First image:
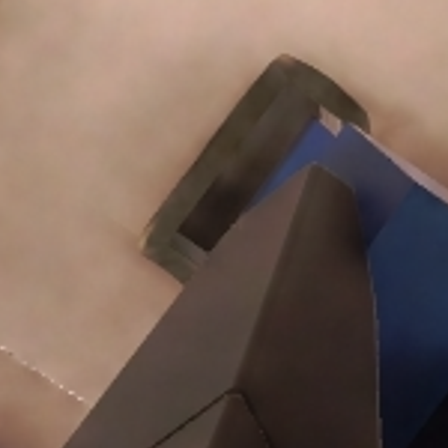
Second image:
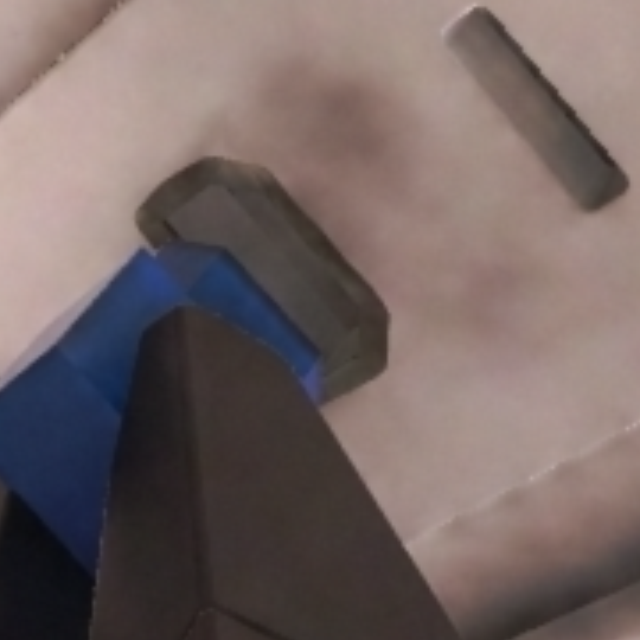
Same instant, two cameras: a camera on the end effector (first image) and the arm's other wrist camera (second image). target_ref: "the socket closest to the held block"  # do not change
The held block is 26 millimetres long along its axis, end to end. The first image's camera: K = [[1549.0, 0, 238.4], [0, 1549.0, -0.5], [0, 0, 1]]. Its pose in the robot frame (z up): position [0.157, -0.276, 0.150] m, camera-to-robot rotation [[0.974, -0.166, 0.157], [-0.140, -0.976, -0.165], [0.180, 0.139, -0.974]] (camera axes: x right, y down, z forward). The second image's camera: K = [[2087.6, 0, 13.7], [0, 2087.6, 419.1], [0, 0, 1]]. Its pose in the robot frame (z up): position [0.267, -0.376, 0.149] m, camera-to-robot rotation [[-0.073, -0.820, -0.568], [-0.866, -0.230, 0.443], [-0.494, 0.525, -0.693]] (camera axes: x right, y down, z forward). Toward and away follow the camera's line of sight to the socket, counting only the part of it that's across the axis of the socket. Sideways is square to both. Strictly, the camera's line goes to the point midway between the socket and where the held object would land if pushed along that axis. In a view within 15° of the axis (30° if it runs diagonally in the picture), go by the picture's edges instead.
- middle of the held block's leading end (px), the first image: [292, 224]
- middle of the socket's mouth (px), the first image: [268, 192]
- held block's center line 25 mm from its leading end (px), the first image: [390, 341]
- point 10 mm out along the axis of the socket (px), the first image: [292, 223]
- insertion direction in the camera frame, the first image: [-0.18, -0.14, 0.97]
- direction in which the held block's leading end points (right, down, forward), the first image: [-0.24, -0.19, 0.95]
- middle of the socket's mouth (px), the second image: [272, 279]
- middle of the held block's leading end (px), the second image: [236, 329]
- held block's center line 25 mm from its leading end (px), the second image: [107, 494]
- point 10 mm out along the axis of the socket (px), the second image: [219, 340]
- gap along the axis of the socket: 0.008 m
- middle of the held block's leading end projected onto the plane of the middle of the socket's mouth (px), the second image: [279, 278]
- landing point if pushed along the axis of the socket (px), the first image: [272, 198]
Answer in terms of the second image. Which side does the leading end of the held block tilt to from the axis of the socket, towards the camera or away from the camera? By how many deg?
away, 5°
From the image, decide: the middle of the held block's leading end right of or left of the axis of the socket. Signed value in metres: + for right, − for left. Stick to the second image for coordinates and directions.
0.000
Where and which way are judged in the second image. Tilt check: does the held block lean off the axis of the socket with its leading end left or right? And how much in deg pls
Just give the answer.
left, 1°
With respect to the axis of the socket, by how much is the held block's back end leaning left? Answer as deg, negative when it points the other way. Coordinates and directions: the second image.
-1
